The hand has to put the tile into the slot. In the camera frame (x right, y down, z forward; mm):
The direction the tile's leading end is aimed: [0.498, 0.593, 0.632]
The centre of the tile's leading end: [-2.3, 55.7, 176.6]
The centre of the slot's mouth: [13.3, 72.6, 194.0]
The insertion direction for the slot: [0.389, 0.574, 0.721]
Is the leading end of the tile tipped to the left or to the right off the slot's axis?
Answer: right

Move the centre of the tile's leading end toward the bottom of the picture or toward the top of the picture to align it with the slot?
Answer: down

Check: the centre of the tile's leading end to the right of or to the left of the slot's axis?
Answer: left

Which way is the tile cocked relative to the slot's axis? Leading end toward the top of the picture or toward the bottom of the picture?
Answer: down
